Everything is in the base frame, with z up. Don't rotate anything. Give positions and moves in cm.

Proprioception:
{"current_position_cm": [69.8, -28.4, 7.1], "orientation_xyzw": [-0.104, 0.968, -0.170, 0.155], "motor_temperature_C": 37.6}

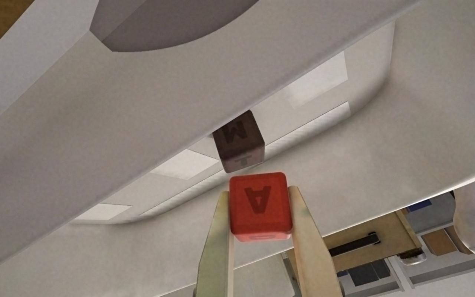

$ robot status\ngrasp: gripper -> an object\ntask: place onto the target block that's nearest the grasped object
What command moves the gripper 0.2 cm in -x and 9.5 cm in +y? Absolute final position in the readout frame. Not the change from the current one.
[69.6, -18.9, 7.1]
